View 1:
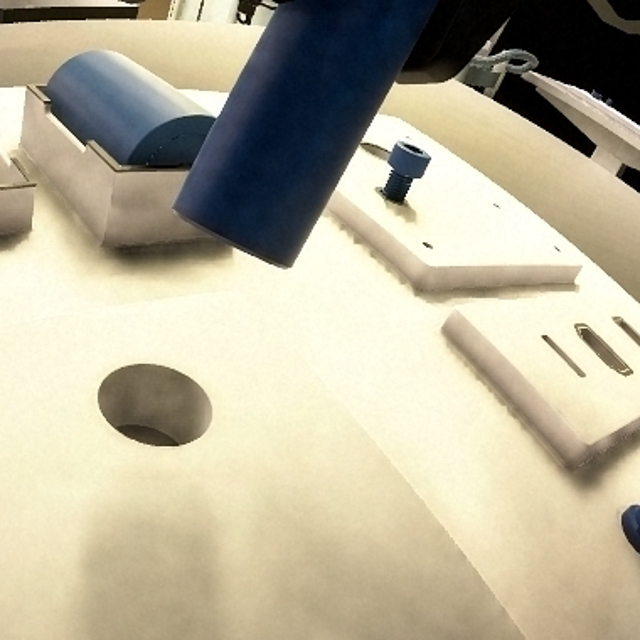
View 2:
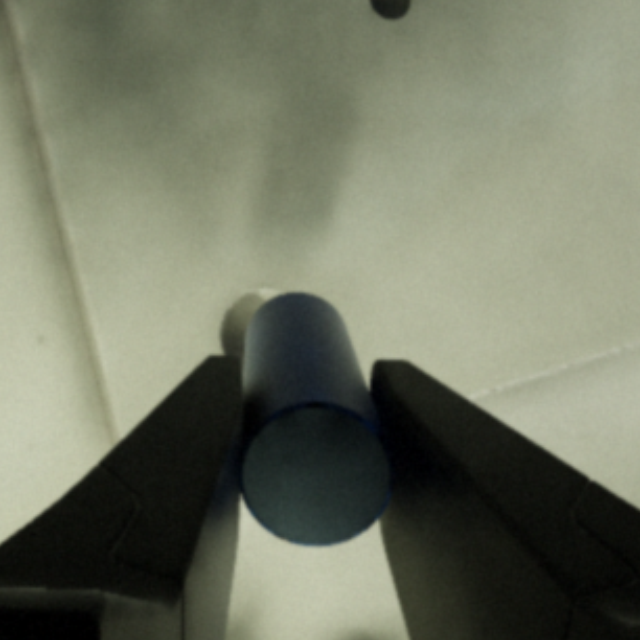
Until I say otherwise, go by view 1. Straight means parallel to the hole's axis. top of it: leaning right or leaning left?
right

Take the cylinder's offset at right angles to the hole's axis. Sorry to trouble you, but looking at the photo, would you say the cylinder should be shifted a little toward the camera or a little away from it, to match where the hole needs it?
toward

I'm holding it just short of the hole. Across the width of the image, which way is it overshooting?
To the right.

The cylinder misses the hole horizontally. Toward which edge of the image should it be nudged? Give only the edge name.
left

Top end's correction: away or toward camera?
toward

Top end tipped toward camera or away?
away

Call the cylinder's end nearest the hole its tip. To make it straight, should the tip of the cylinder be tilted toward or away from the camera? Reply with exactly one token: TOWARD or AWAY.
AWAY
